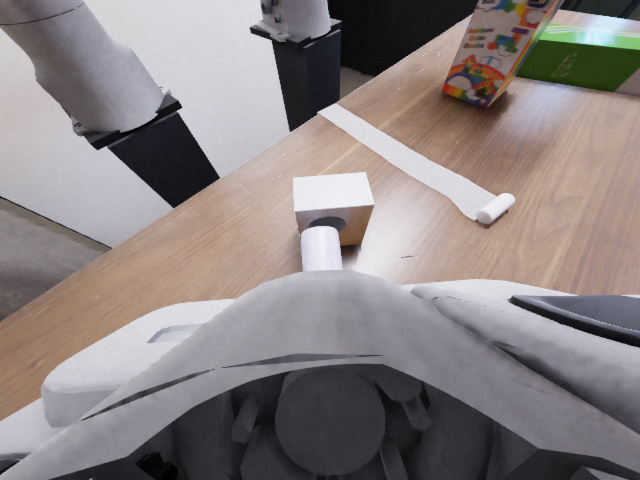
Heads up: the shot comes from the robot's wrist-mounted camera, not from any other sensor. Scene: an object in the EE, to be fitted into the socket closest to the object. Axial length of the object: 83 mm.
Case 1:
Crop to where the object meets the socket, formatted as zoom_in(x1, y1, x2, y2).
zoom_in(260, 190, 360, 290)
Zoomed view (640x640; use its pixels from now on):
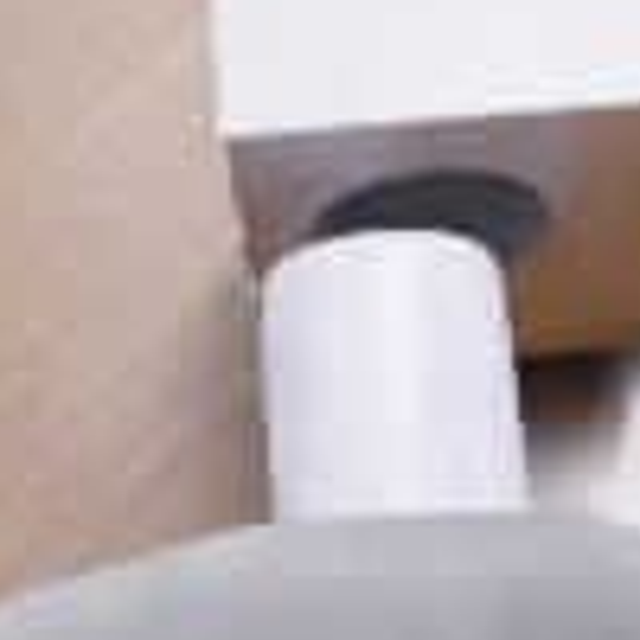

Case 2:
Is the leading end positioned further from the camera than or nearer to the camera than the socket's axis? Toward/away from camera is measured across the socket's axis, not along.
nearer

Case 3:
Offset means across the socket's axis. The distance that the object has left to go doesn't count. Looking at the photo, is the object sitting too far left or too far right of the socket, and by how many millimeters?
Too far left, 8.4 mm

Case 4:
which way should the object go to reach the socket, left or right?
right

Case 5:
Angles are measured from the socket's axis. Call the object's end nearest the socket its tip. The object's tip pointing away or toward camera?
toward

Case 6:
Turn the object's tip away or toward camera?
away
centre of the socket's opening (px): [430, 232]
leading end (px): [379, 276]
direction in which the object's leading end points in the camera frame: [-0.09, -0.90, 0.42]
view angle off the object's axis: 63°
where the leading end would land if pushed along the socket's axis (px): [374, 222]
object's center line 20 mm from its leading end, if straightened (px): [392, 397]
